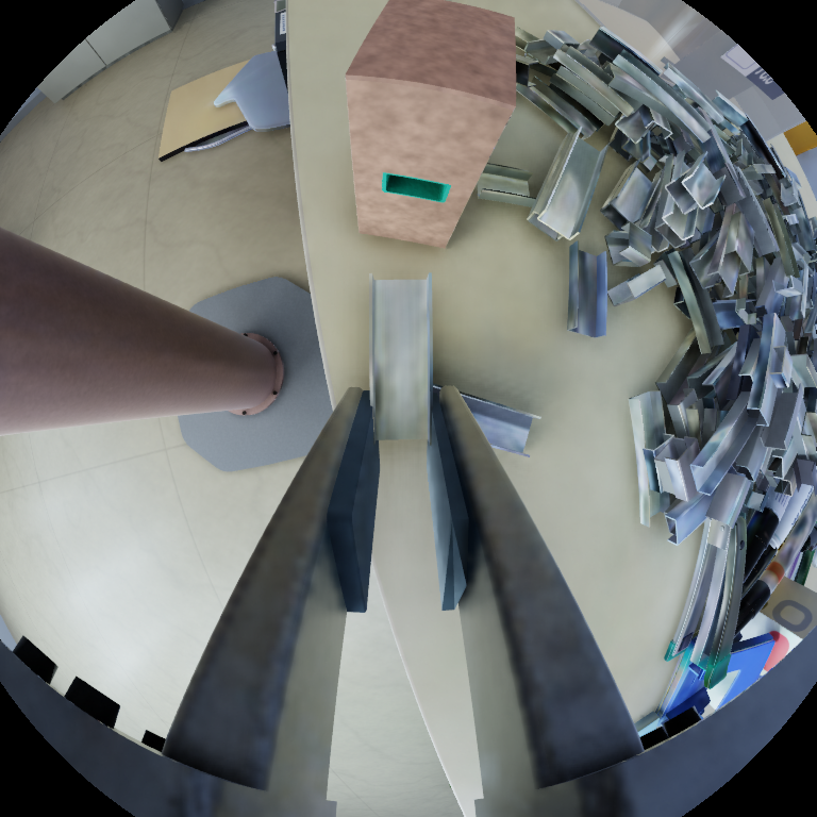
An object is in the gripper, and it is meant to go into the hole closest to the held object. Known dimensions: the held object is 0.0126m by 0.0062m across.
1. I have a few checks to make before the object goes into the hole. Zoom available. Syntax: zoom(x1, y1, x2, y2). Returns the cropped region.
zoom(260, 80, 630, 450)
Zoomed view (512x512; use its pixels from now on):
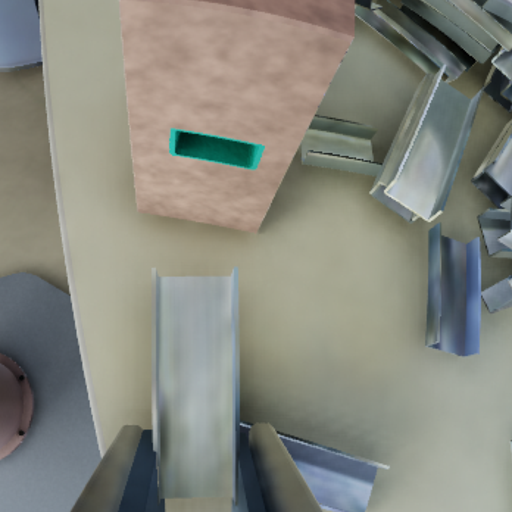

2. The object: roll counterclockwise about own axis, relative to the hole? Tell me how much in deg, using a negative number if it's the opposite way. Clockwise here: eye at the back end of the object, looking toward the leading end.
3

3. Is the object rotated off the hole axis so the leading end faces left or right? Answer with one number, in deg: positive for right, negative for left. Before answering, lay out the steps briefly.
Leading end at [194, 272]
30 mm back along its center line: [196, 468]
If it were straight, that would be at [160, 467]
The difference has a component of 36.6 px right
At about 6.7 px/mm, that's 36.6 / 6.7 = 5.5 mm
Its back end leans asin(5.5 / 30) = 11° that way, so its leading end points left
=> -11

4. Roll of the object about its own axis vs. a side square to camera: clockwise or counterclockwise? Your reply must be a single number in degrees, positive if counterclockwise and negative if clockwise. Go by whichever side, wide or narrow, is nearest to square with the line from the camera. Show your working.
Across its leading end, its midline runs from [153, 273] to [236, 272]
Square to the camera, that would run from [153, 273] to [236, 272]
So it's rolled about 0°
=> 0

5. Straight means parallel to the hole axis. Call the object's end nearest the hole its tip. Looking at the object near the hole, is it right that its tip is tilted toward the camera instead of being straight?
Yes

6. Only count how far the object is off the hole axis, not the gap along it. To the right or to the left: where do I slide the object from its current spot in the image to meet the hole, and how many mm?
To the left, 0.7 mm

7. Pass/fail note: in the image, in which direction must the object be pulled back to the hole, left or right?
Left

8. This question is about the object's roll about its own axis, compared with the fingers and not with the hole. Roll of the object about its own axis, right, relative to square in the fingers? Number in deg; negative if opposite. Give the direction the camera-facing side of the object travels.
1

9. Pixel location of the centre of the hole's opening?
[215, 149]

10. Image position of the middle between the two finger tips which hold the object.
[197, 486]

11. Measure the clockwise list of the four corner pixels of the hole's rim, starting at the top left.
[175, 130], [259, 146], [251, 168], [174, 154]

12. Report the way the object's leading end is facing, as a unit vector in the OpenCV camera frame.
[-0.01, -0.99, -0.12]

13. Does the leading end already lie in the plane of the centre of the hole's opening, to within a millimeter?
no

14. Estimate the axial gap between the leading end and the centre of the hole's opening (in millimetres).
23.7 mm

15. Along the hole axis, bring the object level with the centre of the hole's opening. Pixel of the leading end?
[219, 149]
